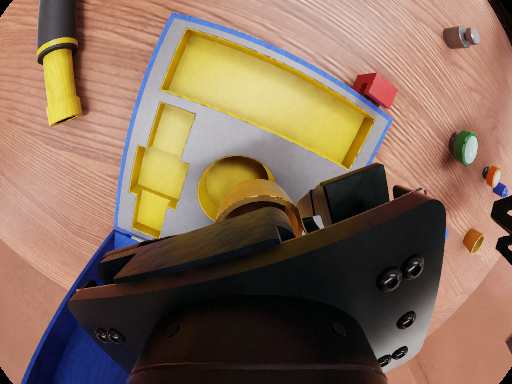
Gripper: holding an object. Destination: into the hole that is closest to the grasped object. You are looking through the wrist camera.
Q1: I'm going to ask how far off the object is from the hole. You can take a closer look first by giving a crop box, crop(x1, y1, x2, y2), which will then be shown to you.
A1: crop(120, 100, 330, 310)
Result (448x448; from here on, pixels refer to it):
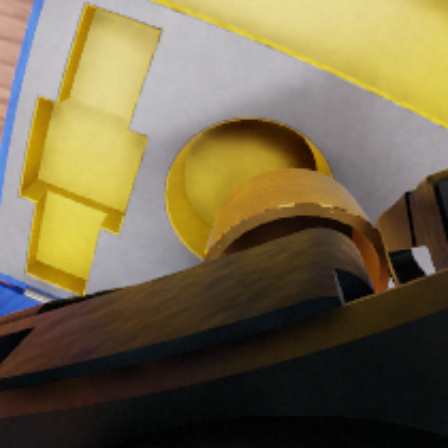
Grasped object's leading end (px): (287, 231)
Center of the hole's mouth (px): (250, 202)
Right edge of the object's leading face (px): (359, 225)
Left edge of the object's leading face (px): (213, 237)
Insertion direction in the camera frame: [-0.06, -0.41, 0.91]
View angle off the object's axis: 38 degrees
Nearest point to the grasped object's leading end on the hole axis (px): (250, 210)
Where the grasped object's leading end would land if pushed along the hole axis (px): (286, 223)
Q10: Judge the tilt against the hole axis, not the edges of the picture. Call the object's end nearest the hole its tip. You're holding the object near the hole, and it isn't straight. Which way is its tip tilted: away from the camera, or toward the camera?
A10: toward
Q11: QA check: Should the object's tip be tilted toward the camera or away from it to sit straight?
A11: The tip should be tilted 9° away from the camera.
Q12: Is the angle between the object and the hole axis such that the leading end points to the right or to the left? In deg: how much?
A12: Left, 3 degrees
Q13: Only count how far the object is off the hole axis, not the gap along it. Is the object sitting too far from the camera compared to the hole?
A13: Yes
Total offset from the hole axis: 15.0 mm
